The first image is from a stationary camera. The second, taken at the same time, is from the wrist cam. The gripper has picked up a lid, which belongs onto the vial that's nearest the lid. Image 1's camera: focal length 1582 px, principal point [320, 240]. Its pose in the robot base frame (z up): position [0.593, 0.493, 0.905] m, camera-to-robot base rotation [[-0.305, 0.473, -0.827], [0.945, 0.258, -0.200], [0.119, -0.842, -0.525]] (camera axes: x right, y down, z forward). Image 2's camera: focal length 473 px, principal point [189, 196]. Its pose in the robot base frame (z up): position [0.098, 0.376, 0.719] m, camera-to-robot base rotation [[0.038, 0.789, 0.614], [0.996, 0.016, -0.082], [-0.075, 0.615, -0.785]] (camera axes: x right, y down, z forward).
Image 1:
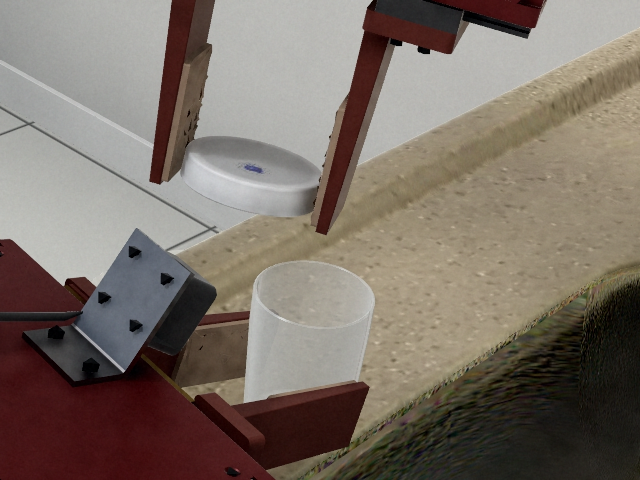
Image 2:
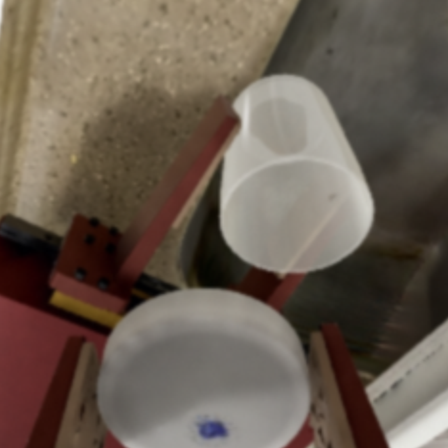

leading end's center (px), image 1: [249, 188]
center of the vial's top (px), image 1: [314, 292]
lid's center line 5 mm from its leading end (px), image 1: [253, 173]
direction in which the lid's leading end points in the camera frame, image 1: [-0.24, 0.91, 0.35]
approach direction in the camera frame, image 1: [-0.12, 0.84, 0.53]
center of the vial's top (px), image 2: [295, 221]
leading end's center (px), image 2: [203, 369]
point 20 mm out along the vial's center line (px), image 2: [304, 278]
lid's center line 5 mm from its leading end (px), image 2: [203, 387]
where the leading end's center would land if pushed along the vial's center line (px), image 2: [210, 247]
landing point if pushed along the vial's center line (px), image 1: [238, 289]
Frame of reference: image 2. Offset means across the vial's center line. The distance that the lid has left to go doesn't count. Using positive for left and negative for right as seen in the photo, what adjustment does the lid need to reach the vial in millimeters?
-23.1 mm
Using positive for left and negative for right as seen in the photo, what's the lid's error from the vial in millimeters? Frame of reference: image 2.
+23.1 mm
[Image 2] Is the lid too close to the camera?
No.
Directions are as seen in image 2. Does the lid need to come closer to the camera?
Yes.
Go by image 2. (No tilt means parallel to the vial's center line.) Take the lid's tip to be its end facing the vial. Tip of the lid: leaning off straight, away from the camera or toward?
Away
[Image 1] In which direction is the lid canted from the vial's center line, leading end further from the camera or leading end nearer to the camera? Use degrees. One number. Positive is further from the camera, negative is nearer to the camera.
-11
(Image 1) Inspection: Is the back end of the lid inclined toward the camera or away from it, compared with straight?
The back end is inclined 11° away from the camera.
